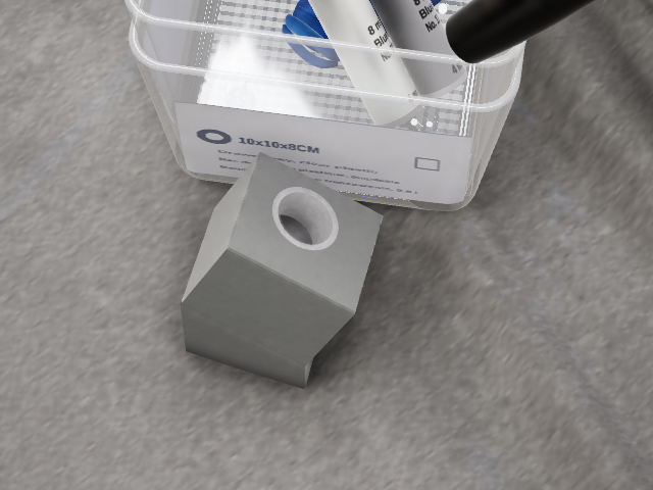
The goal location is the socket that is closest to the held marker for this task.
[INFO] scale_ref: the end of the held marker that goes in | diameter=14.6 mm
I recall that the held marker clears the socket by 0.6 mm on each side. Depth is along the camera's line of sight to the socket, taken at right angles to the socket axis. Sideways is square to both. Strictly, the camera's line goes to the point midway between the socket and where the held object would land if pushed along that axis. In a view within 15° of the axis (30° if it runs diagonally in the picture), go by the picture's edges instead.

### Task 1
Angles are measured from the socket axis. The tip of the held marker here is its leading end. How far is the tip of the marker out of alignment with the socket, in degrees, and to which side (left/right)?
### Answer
16 degrees, left

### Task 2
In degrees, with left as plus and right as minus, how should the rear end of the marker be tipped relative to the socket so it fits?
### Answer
+16°

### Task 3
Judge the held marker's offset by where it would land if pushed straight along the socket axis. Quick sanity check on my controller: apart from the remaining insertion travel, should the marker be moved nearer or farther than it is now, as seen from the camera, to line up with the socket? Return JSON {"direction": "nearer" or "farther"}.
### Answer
{"direction": "nearer"}

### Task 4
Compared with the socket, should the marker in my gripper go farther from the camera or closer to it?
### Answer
It should go closer to the camera.
